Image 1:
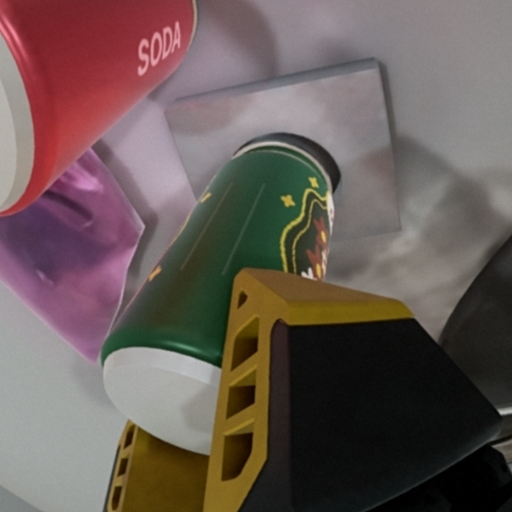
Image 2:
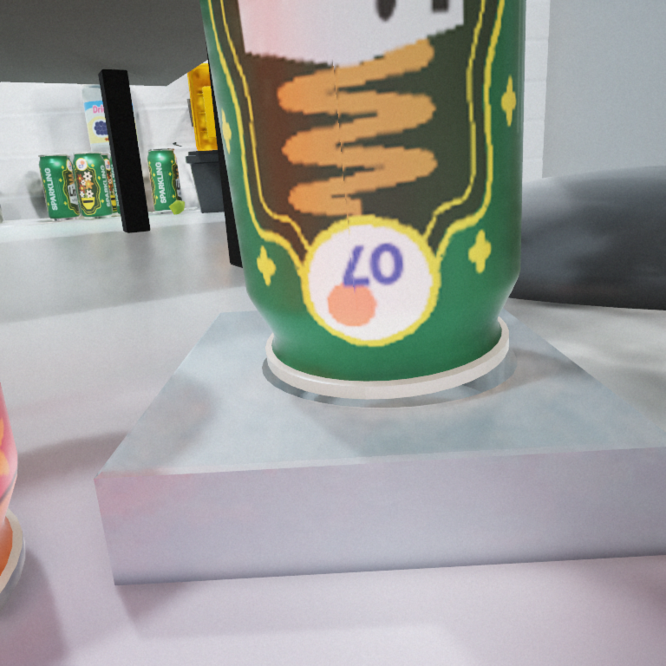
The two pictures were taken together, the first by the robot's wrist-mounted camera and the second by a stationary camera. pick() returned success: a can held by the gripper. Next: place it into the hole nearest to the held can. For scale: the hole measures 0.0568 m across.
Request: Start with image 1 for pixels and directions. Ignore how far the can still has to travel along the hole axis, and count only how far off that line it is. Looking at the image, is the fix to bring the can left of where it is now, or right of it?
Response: The fix is to bring it right.

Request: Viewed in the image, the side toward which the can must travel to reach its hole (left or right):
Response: Right

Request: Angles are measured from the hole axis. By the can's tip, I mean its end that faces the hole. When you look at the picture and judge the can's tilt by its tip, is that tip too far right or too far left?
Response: The tip is too far right.

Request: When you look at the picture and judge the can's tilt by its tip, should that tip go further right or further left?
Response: The tip should go further left.
